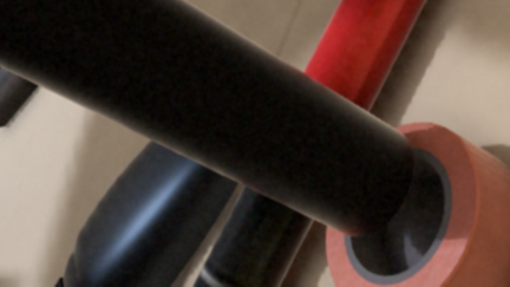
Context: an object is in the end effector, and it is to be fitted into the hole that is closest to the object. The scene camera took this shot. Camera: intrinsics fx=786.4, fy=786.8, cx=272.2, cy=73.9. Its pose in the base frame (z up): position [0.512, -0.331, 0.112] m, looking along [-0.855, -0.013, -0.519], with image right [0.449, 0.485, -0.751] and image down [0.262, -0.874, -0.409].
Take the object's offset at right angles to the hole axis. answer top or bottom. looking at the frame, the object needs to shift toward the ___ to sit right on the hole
bottom
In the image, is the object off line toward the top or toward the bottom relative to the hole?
Toward the top
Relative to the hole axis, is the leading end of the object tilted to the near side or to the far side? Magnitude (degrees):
near side, 1 deg
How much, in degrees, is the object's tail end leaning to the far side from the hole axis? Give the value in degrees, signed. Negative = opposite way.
1
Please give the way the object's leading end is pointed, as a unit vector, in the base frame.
[0.01, -0.03, -1.00]
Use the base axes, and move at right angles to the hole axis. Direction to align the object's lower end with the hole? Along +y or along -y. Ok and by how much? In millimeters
-y, 3.6 mm
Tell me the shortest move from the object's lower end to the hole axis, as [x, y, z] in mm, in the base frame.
[7.6, -3.6, 0.0]
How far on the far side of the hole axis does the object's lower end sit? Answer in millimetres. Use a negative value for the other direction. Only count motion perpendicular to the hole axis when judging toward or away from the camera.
7.2
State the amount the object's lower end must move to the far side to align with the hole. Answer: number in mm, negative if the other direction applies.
-7.2
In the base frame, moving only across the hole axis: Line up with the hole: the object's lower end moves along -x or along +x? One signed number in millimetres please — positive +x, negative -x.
7.6
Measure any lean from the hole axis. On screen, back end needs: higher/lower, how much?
Lower, 2°
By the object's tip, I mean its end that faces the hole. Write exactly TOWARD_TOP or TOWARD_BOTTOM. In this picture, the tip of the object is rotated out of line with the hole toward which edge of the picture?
TOWARD_BOTTOM
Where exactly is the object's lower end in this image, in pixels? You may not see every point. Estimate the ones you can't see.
(370, 181)
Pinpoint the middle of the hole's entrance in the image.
(394, 214)
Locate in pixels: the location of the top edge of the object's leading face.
(396, 129)
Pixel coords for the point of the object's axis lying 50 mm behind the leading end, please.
(205, 91)
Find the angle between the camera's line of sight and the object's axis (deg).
49 deg
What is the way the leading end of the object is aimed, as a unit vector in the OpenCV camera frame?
[0.74, 0.44, 0.51]
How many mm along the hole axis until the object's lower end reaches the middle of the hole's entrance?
4.7 mm
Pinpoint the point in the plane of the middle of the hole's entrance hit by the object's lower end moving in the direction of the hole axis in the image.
(383, 188)
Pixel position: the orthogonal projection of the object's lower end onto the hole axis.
(381, 207)
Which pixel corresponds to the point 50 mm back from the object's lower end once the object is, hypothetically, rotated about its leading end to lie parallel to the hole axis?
(202, 99)
